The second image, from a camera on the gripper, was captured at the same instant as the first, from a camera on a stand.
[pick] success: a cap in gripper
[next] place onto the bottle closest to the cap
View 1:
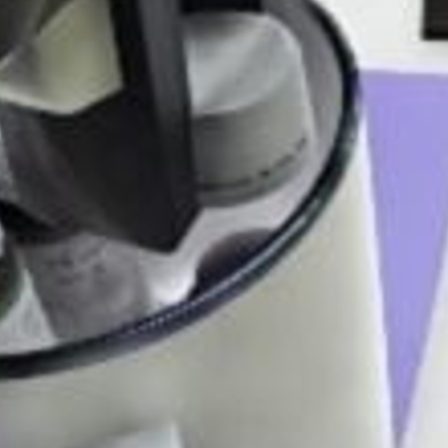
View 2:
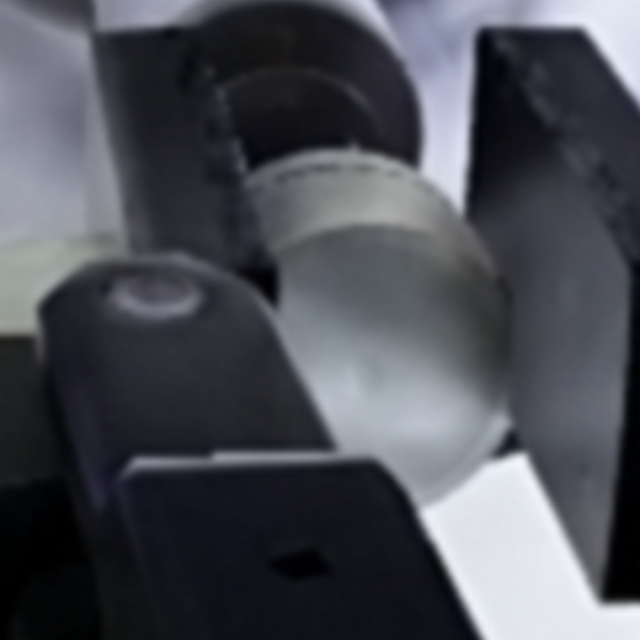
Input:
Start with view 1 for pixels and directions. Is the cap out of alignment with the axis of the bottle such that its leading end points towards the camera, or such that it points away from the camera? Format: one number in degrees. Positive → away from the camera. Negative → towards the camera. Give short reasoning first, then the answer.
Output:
Leading end at (224, 149)
10 mm back along its center line: (210, 82)
If it were straight, that would be at (210, 84)
The difference has a component of 2.5 px away from the camera
At about 5.38 px/mm, that's 2.5 / 5.38 = 0.5 mm
Its back end leans asin(0.5 / 10) = 3° that way, so its leading end points towards the camera
Final answer: -3
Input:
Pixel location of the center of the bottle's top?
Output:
(254, 271)
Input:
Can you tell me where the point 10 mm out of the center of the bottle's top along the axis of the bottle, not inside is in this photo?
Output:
(243, 219)
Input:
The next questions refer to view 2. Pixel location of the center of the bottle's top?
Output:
(289, 186)
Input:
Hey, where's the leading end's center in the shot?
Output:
(325, 299)
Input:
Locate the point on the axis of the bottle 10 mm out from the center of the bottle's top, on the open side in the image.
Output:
(306, 236)
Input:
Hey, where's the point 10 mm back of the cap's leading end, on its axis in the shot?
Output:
(353, 357)
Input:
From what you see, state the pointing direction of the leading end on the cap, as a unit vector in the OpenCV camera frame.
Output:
[-0.06, -0.32, 0.95]
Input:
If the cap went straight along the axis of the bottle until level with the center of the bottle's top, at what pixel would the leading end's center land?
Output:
(286, 183)
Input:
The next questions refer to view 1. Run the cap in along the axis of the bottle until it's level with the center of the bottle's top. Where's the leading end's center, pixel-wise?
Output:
(251, 272)
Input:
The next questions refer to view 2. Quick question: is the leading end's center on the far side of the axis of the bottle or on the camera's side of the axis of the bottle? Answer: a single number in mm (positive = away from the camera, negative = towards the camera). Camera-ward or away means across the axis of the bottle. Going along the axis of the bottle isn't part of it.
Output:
-0.4
